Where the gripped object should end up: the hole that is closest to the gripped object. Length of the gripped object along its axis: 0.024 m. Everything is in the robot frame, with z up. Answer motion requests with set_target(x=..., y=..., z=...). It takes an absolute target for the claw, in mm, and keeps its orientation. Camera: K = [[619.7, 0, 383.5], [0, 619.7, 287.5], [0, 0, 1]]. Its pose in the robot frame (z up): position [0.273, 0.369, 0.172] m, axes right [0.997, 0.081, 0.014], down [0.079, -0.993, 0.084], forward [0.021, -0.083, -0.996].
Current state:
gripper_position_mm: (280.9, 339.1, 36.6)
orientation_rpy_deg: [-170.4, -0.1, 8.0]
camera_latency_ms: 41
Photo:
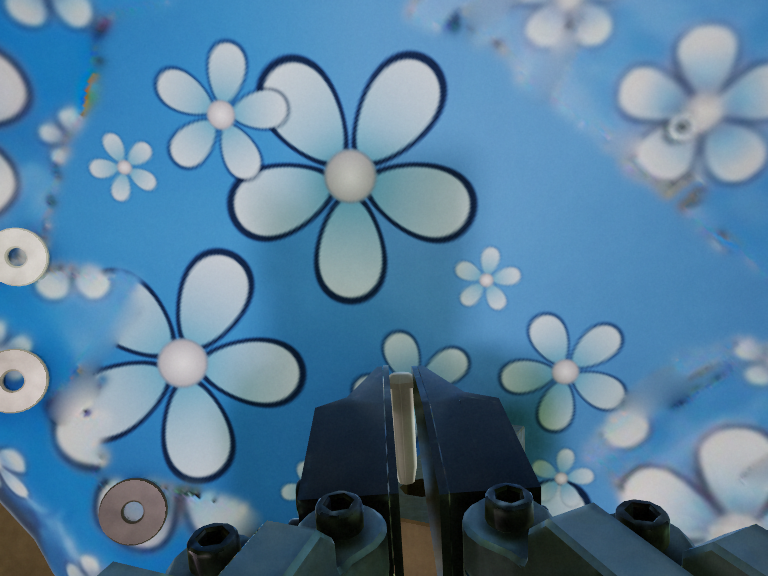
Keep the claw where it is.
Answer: set_target(x=280.9, y=339.1, z=36.6)

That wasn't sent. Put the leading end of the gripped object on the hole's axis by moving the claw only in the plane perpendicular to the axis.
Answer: set_target(x=284.4, y=339.5, z=33.7)
